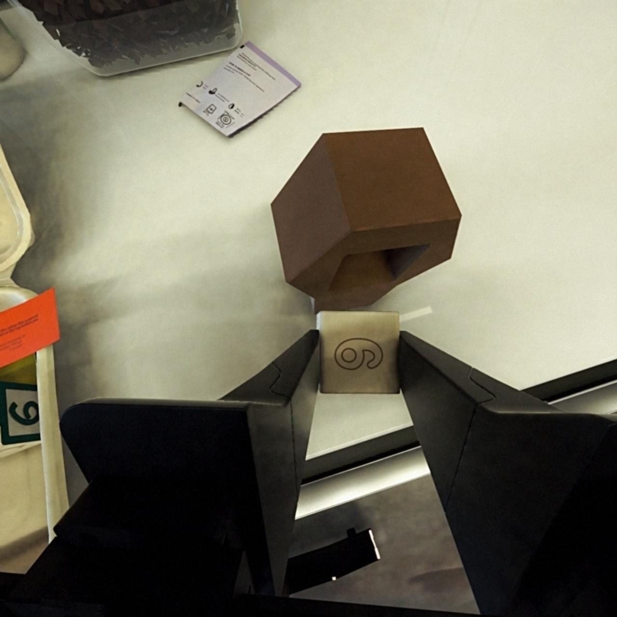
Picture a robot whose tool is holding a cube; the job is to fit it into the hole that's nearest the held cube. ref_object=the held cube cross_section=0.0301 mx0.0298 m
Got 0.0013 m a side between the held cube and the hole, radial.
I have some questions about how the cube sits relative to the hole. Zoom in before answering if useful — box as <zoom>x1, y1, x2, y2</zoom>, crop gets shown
<zoom>230, 190, 470, 430</zoom>
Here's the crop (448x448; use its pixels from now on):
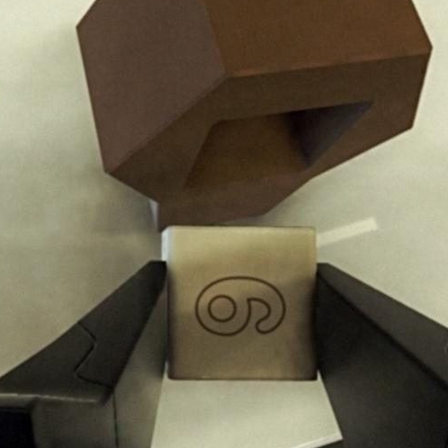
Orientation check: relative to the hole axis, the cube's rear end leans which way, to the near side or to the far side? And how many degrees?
far side, 9 degrees
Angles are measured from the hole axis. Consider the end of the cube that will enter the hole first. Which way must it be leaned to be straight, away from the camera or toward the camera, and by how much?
Away from the camera, 9°
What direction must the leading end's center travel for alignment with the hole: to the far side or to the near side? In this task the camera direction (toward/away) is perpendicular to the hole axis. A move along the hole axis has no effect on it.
near side
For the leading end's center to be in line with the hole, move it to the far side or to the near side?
near side
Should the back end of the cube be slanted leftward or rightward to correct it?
It should be slanted rightward.
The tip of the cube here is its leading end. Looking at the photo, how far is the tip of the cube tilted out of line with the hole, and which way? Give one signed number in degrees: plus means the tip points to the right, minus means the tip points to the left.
15°
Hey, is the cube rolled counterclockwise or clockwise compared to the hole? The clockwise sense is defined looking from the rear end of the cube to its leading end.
counterclockwise
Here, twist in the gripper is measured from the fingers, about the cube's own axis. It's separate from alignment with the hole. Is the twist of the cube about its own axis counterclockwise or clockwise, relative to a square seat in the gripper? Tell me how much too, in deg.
clockwise, 5 degrees
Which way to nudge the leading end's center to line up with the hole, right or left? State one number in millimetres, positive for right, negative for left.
12.6
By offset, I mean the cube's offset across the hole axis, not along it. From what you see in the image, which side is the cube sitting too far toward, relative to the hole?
The left
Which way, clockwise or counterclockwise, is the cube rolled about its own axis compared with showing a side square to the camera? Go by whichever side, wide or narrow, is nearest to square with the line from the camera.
clockwise
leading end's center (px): [229, 230]
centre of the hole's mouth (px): [268, 150]
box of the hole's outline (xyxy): [181, 99, 378, 190]
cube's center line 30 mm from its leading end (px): [229, 363]
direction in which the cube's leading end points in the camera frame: [0.01, -1.00, 0.07]
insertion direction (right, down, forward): [-0.20, -0.94, 0.28]
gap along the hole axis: 12.3 mm
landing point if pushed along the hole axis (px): [216, 180]
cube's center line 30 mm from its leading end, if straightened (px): [265, 363]
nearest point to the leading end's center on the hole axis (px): [284, 204]
